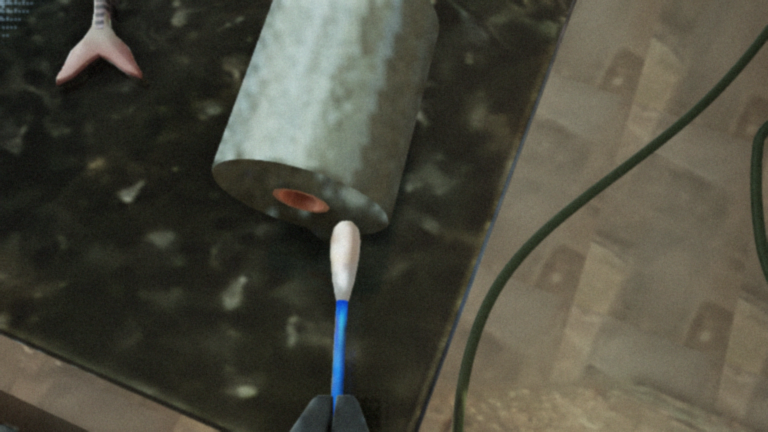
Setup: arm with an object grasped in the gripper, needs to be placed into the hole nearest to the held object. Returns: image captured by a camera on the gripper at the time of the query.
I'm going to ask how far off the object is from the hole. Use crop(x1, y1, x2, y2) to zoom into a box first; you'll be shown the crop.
crop(240, 150, 460, 370)
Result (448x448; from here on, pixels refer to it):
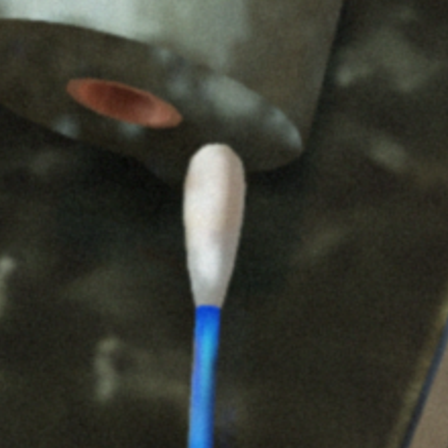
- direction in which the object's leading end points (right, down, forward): [0.02, -0.92, 0.40]
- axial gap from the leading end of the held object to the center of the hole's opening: 3.0 mm
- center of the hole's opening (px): (124, 103)
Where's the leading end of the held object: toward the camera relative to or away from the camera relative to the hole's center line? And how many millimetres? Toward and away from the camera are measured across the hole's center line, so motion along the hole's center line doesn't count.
toward, 4.8 mm
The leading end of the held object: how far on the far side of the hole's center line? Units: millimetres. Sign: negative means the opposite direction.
-4.8
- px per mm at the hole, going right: 9.8
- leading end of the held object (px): (217, 146)
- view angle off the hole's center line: 72°
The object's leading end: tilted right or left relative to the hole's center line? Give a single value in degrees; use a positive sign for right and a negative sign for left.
-11
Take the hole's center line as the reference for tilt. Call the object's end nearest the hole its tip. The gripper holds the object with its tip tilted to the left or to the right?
The tip is tilted to the left.
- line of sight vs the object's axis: 67°
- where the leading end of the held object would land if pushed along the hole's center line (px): (225, 118)
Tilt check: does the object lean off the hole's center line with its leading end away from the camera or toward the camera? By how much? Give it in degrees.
away, 7°
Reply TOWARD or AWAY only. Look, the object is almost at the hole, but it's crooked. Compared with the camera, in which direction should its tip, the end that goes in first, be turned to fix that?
TOWARD
